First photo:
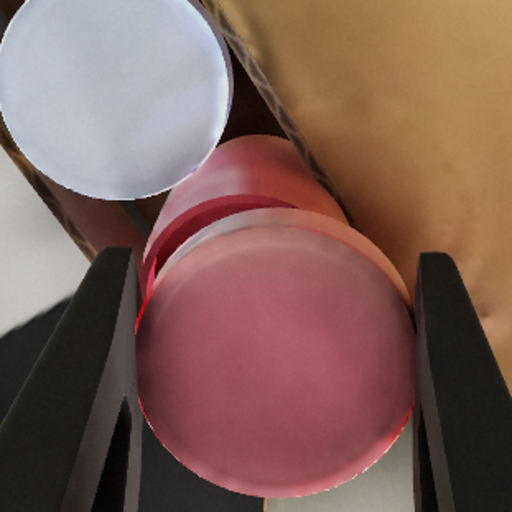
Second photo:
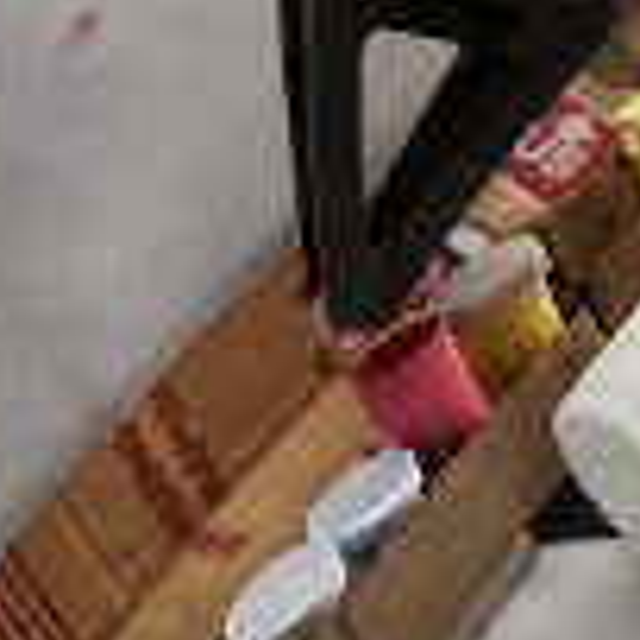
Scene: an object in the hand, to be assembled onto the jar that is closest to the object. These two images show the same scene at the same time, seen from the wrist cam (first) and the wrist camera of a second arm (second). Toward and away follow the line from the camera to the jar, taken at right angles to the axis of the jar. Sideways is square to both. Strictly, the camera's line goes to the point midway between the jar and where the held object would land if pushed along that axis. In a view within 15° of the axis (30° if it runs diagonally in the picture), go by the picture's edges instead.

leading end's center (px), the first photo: [280, 342]
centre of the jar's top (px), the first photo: [247, 300]
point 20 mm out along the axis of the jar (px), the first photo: [239, 354]
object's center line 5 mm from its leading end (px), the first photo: [278, 355]
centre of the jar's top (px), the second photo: [394, 350]
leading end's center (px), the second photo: [382, 307]
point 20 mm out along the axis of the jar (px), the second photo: [358, 273]
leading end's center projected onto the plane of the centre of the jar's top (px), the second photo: [398, 341]
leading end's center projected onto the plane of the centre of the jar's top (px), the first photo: [281, 318]
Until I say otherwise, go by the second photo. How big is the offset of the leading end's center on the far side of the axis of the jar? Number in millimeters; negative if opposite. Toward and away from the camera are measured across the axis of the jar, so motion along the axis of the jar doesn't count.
4.1
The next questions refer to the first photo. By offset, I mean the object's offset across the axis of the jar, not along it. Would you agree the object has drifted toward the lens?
No
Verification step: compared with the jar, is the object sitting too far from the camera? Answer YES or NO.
YES
